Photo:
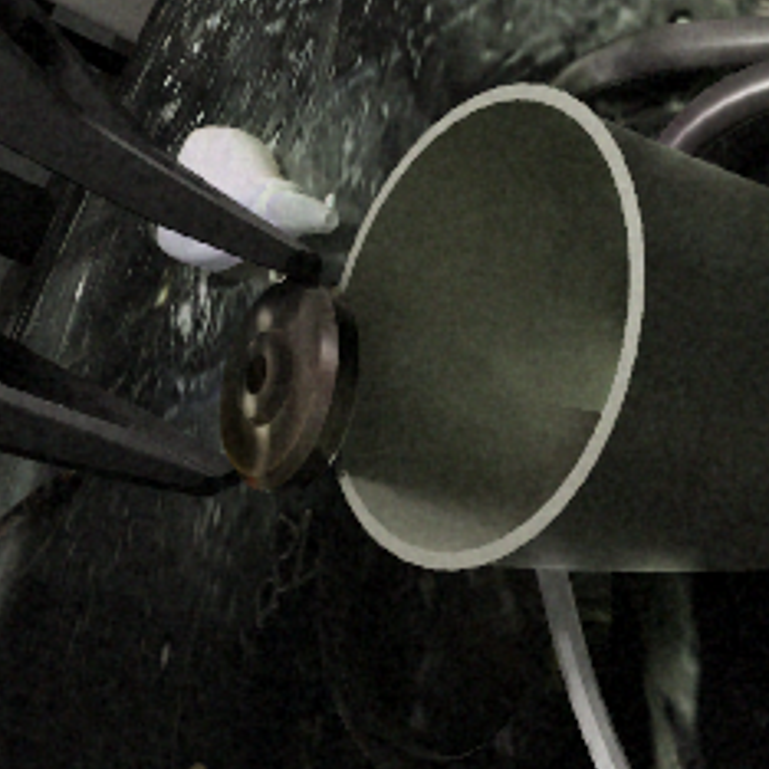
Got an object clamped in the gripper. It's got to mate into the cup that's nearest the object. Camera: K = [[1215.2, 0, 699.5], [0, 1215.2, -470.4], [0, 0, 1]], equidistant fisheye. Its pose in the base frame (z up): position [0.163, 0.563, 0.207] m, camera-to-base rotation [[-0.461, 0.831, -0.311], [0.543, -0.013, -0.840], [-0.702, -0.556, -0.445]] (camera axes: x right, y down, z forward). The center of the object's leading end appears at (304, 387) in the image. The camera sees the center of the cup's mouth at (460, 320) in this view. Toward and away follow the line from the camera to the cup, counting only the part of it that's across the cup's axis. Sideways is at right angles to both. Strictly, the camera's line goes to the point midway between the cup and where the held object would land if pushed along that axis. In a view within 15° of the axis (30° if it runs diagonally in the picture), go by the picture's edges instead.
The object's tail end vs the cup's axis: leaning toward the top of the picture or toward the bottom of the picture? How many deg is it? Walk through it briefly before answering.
Leading end at (304, 387)
10 mm back along its center line: (236, 368)
If it were straight, that would be at (236, 368)
The difference has a component of 0.0 px toward the bottom of the picture
At about 7.23 px/mm, that's 0.0 / 7.23 = 0.0 mm
Its tail end leans asin(0.0 / 10) = 0° that way
So: 0°

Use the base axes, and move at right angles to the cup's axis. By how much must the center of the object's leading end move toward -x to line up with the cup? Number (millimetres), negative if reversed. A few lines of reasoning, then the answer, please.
Move toward the bottom of the picture ≈ -13.8 mm, along [0.89, 0.46, 0.00]
Move further from the camera ≈ -31.1 mm, along [0.46, -0.89, 0.00]
x: -13.8 × 0.89 + -31.1 × 0.46 = -26.6 mm
So: 26.6

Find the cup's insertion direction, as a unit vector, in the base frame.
[0.00, 0.00, -1.00]

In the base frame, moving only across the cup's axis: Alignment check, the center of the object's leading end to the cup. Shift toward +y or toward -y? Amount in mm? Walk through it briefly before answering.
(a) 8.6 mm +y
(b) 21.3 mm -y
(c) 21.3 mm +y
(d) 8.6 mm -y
Move toward the bottom of the picture ≈ -13.8 mm, along [0.89, 0.46, 0.00]
Move further from the camera ≈ -31.1 mm, along [0.46, -0.89, 0.00]
y: -13.8 × 0.46 + -31.1 × -0.89 = 21.3 mm
So: c

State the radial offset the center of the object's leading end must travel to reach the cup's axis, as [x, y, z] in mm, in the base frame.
[-26.6, 21.3, 0.0]

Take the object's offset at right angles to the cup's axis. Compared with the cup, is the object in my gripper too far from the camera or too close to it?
It's too far from the camera.

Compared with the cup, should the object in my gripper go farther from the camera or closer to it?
It should go closer to the camera.

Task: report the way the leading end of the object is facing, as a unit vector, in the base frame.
[-0.01, 0.01, -1.00]
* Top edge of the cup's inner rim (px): (513, 98)
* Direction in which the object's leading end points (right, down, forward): [0.71, 0.55, 0.44]
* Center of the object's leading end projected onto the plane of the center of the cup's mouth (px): (307, 388)
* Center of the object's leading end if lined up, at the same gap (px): (457, 318)
